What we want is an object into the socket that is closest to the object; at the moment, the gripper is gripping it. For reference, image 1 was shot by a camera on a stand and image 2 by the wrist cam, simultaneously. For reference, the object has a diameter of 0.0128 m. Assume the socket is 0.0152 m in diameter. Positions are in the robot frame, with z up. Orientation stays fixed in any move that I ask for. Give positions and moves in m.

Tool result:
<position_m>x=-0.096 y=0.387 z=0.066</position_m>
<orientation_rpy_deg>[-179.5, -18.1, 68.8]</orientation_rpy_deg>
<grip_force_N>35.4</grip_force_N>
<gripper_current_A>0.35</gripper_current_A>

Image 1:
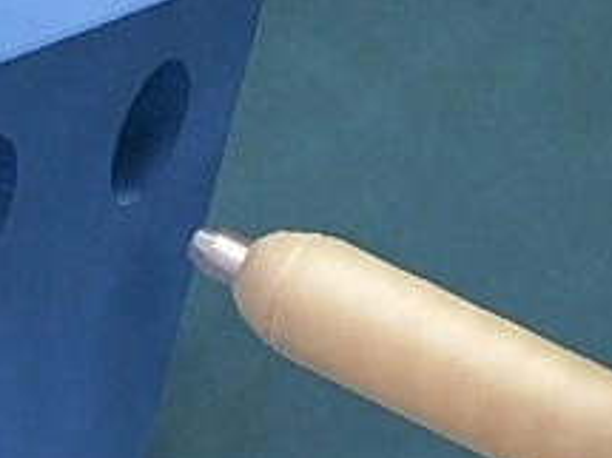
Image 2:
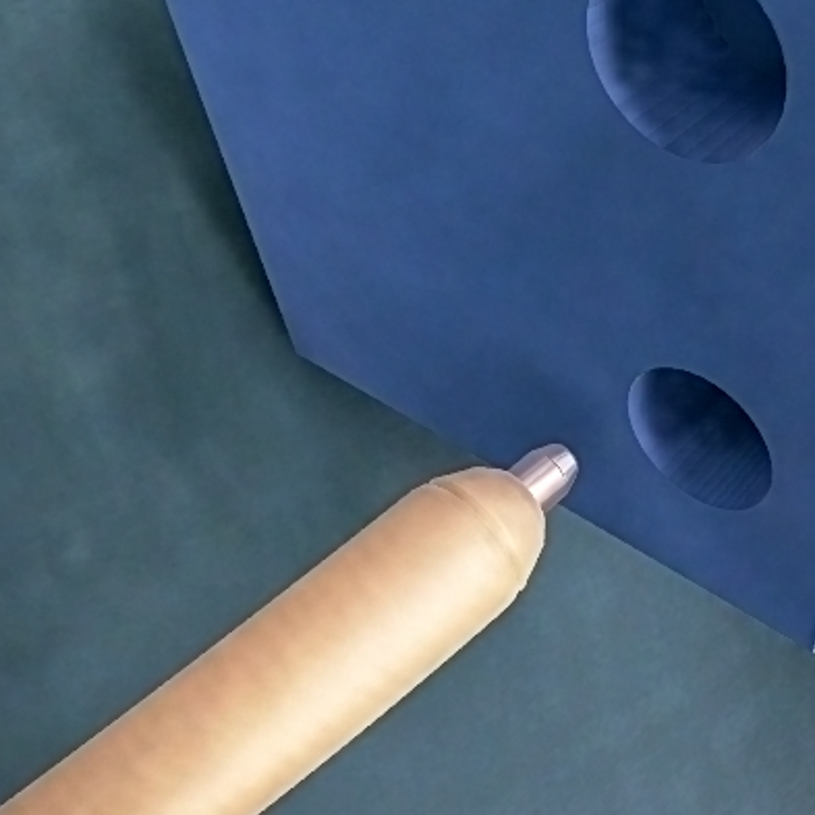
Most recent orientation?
[-179.5, -18.1, 68.8]
